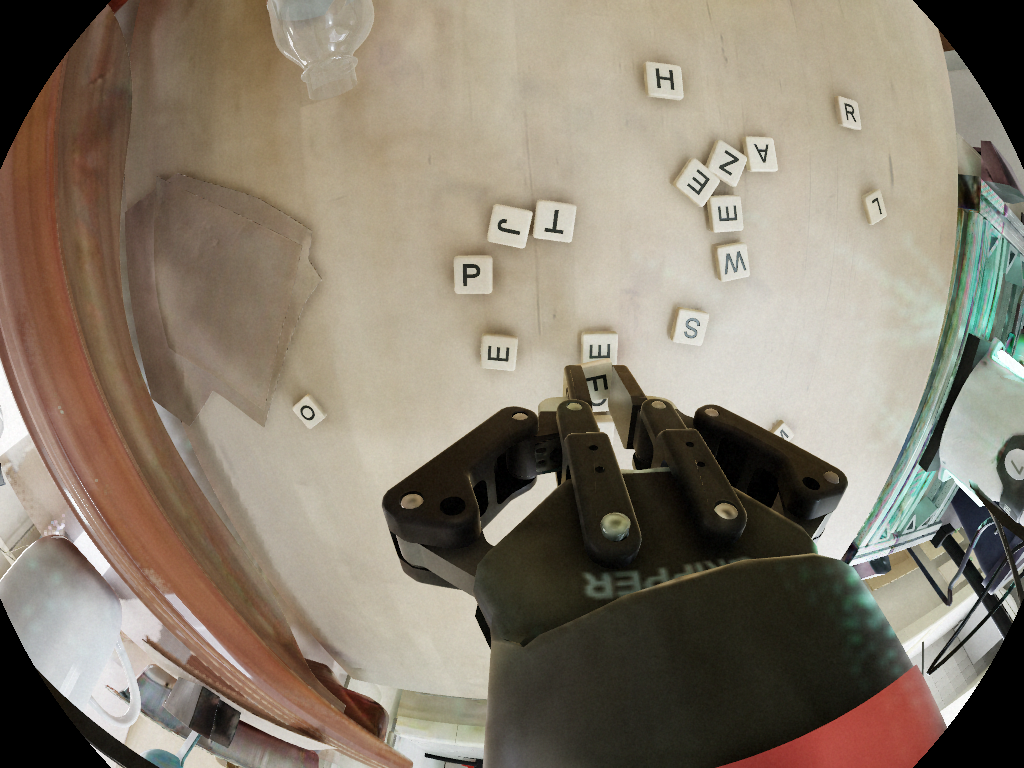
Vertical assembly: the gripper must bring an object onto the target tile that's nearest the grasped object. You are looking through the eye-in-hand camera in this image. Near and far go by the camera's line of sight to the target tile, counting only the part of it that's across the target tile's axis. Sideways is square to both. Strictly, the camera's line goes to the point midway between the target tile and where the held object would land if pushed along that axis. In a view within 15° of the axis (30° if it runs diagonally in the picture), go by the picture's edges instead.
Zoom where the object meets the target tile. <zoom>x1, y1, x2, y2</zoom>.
<zoom>510, 320, 620, 430</zoom>
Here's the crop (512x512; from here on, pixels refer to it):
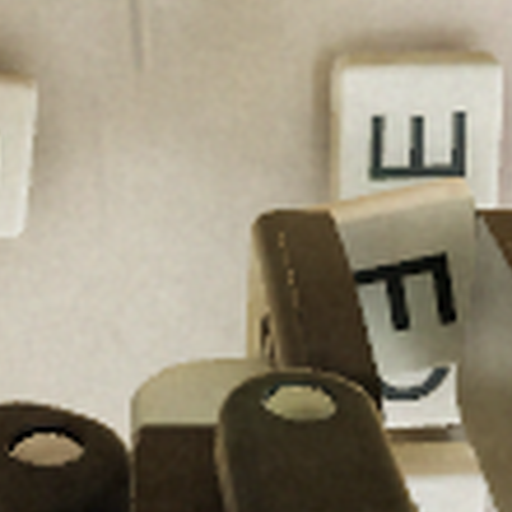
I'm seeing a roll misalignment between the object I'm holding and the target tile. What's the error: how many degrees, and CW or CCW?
11° CCW
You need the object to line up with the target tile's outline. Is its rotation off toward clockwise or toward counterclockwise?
It's off toward counterclockwise.
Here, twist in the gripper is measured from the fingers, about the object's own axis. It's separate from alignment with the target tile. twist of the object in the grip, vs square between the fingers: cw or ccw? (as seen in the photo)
ccw
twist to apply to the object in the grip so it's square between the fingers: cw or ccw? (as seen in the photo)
cw
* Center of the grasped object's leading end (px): (385, 276)
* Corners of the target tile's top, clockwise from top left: (337, 64), (506, 61), (498, 219), (335, 224)
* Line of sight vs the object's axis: 32°
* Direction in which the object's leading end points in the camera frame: [0.03, -0.51, 0.86]
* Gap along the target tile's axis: 29.3 mm
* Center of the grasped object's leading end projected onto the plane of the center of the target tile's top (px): (349, 166)
